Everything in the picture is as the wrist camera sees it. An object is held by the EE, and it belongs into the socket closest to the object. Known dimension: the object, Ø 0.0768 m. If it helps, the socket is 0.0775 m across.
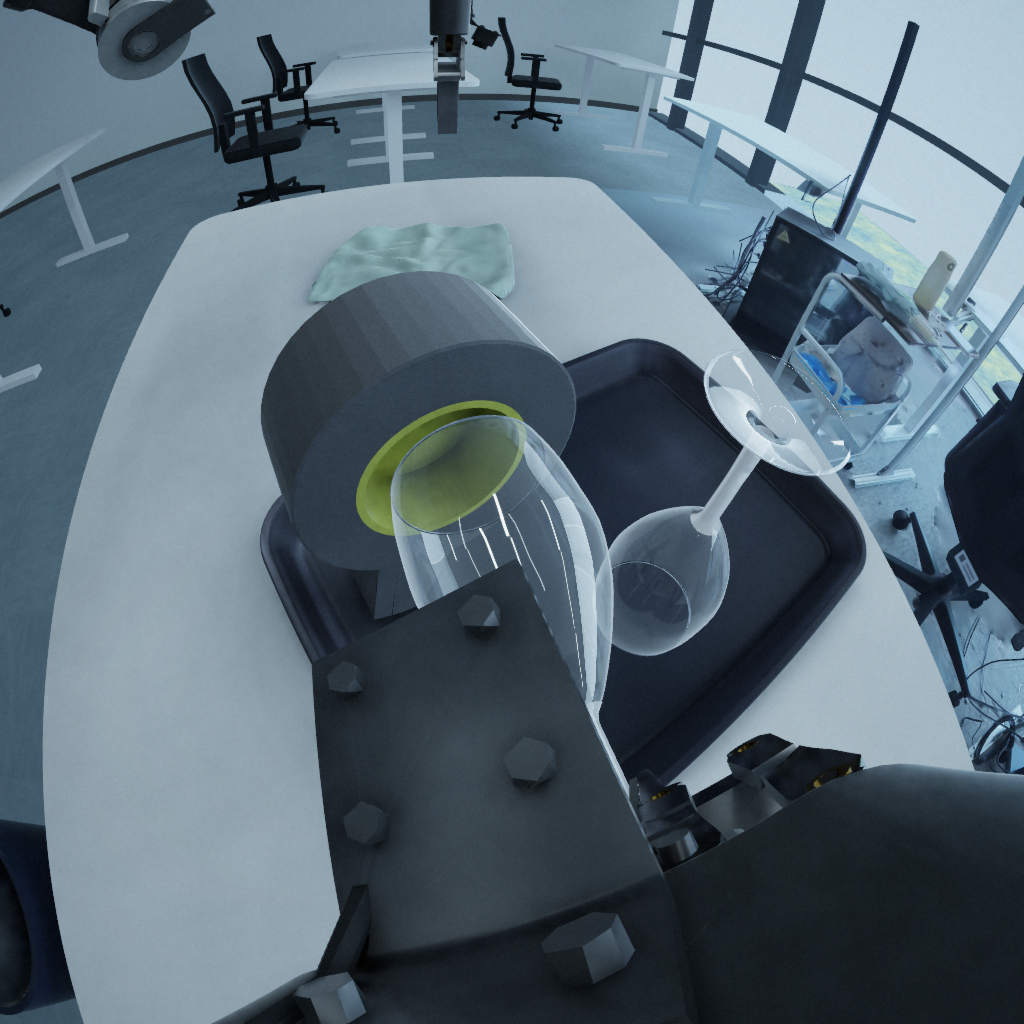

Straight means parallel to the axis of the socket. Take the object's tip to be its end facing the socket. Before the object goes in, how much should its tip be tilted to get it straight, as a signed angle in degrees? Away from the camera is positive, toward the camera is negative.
-9°
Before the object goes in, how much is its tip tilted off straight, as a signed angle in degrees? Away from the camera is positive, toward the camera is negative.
+9°
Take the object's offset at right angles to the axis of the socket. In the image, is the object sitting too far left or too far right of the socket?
Right
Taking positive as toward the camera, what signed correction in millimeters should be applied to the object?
-2.3 mm
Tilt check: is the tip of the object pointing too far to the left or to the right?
right
